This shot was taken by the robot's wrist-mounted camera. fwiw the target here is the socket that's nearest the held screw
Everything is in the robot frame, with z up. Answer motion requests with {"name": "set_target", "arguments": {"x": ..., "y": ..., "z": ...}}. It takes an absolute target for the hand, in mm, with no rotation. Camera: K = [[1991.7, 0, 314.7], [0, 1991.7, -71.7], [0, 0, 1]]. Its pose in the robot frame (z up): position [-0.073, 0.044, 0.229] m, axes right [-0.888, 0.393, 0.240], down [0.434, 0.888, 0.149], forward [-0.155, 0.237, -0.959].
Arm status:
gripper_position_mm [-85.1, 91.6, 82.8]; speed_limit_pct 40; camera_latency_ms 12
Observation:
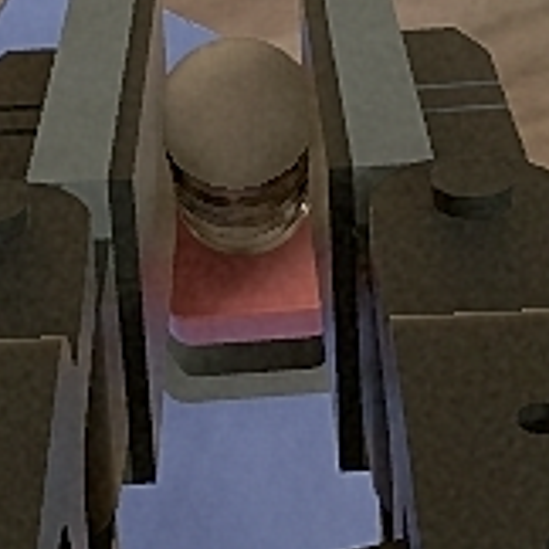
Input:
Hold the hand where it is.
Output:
{"name": "set_target", "arguments": {"x": -85.1, "y": 91.6, "z": 82.8}}

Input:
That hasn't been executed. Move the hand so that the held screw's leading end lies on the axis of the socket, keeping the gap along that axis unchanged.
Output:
{"name": "set_target", "arguments": {"x": -85.6, "y": 90.1, "z": 81.7}}
